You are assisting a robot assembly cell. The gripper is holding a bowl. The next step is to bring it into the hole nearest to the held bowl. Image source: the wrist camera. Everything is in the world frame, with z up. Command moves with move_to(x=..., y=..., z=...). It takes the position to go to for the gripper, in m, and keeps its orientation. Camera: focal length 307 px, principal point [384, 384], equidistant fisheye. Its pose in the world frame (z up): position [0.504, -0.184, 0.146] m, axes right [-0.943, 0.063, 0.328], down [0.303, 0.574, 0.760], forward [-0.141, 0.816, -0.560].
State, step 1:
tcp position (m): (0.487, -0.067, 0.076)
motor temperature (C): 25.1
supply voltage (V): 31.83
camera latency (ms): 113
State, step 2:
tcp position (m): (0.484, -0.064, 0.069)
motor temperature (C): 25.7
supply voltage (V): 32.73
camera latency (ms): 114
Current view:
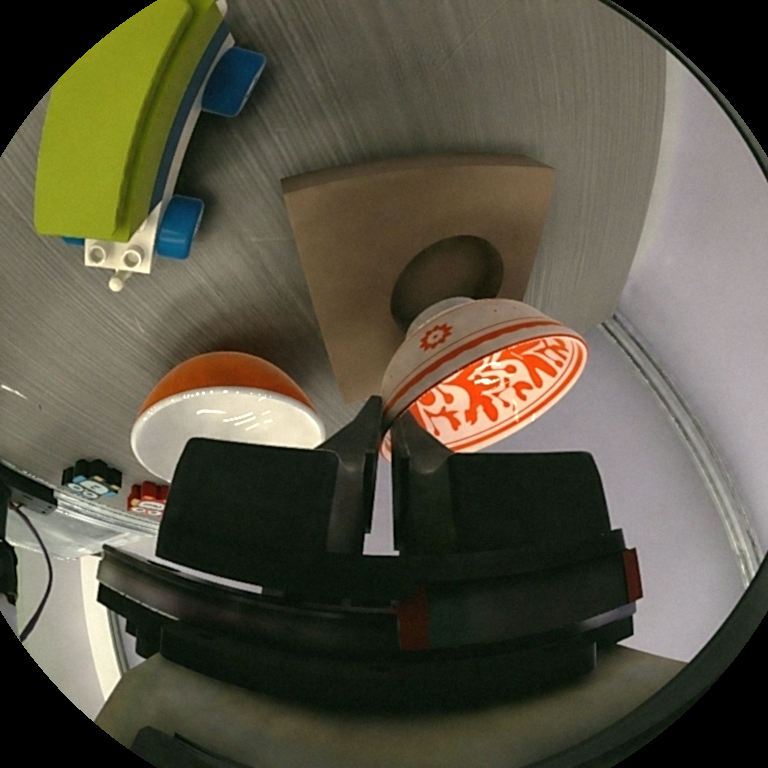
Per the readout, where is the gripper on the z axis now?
0.069
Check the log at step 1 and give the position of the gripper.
(0.487, -0.067, 0.076)
